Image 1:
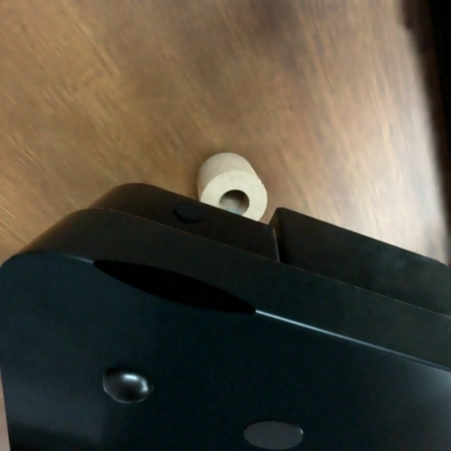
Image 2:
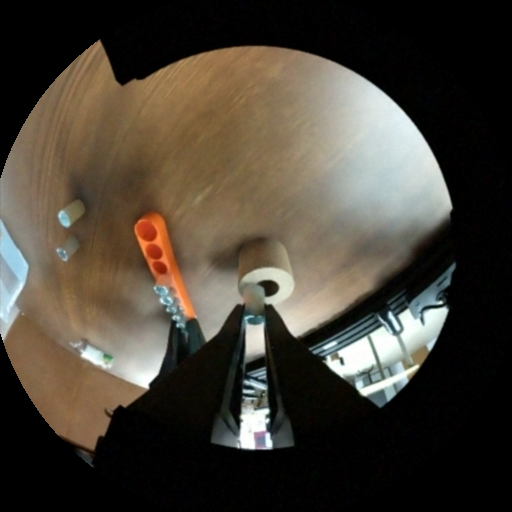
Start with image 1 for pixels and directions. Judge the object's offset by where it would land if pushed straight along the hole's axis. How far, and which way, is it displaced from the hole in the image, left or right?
4 mm left
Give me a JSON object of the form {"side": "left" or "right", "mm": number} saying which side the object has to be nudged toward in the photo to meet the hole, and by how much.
{"side": "right", "mm": 4}
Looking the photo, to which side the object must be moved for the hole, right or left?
Right
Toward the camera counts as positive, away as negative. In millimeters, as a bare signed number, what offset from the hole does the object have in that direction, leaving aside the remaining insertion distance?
-6
